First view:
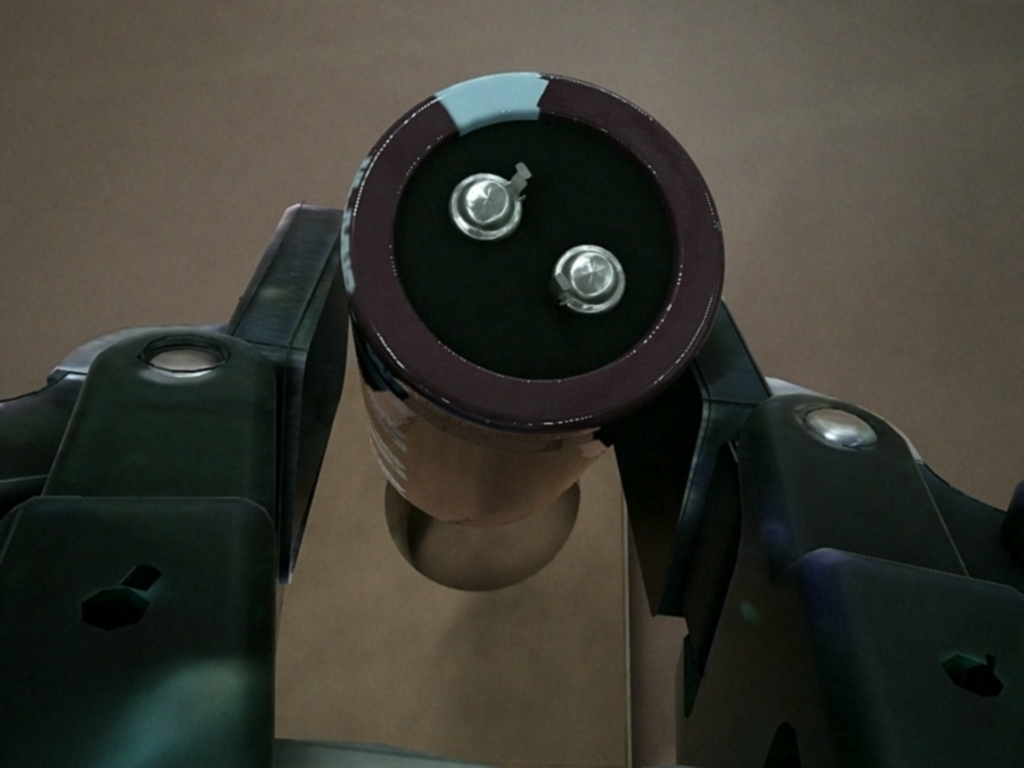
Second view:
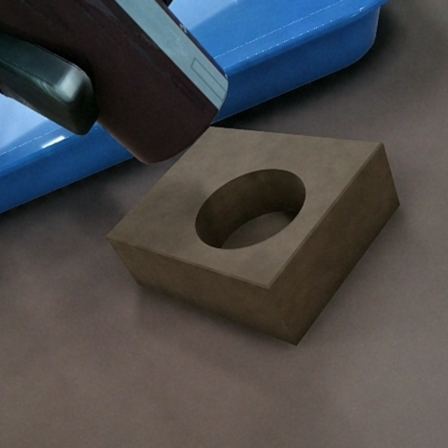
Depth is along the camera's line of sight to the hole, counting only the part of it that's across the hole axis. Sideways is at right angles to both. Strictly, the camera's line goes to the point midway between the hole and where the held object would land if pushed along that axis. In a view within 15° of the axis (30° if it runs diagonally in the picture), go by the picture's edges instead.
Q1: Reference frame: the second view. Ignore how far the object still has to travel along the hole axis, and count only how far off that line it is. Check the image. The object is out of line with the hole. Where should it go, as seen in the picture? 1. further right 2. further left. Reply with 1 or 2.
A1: 1
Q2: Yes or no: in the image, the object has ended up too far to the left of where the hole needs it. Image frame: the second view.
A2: Yes
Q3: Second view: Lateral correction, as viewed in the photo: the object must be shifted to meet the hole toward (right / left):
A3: Right
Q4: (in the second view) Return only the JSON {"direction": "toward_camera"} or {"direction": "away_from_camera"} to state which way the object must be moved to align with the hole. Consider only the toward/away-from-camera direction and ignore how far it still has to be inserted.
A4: {"direction": "away_from_camera"}
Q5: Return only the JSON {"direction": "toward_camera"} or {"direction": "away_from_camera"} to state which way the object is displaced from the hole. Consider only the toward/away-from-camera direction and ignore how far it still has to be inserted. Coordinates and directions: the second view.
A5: {"direction": "toward_camera"}
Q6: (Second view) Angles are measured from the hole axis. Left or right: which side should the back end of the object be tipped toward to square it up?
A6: Right
